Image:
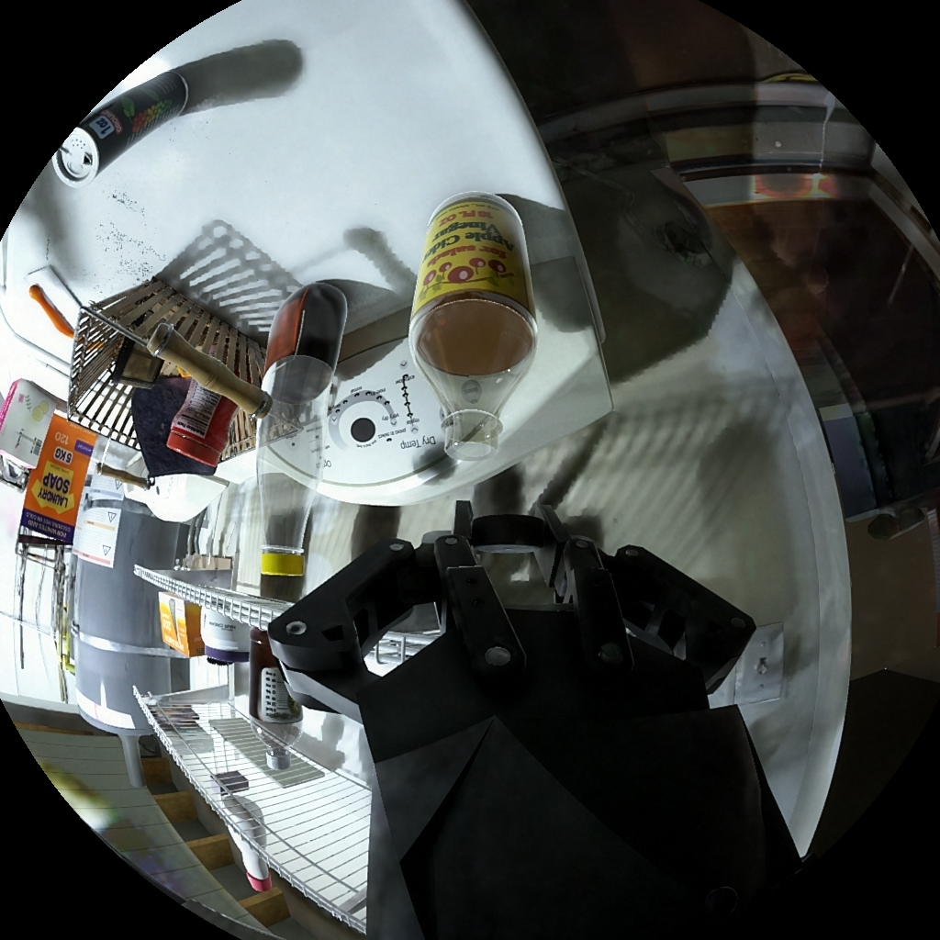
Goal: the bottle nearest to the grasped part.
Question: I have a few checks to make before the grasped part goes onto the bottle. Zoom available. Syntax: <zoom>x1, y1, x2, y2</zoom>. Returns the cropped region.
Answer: <zoom>400, 380, 590, 570</zoom>
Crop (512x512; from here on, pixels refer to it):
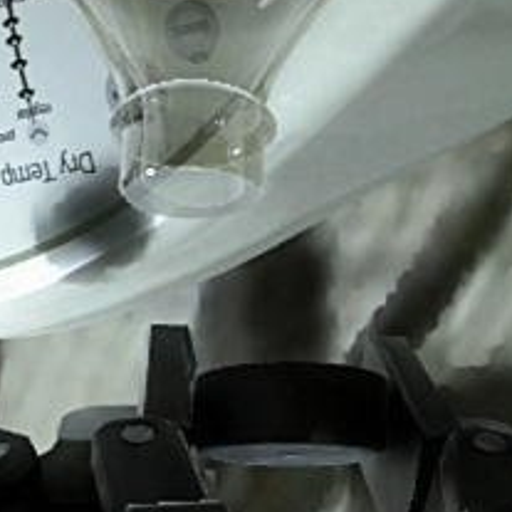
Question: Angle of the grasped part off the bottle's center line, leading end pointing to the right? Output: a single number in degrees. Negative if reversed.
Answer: 1.3
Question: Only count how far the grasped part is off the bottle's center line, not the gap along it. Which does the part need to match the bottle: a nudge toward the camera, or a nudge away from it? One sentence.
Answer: It needs a nudge away from the camera.
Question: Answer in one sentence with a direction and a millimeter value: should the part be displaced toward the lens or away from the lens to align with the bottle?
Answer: It should be displaced 3 mm away from the lens.
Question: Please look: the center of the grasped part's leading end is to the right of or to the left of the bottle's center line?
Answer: right
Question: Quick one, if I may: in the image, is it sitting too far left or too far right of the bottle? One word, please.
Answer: right
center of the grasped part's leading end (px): (291, 381)
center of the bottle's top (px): (191, 194)
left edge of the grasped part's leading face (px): (194, 379)
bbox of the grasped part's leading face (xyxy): [194, 360, 387, 399]
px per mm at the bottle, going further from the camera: 2.3
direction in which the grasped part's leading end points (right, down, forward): [0.04, -0.94, 0.34]
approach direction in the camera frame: [0.01, -0.94, 0.34]
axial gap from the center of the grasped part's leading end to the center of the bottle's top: 33 mm
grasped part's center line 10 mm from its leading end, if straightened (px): (291, 445)
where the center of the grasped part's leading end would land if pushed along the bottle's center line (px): (287, 188)
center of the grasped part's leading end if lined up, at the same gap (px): (189, 385)
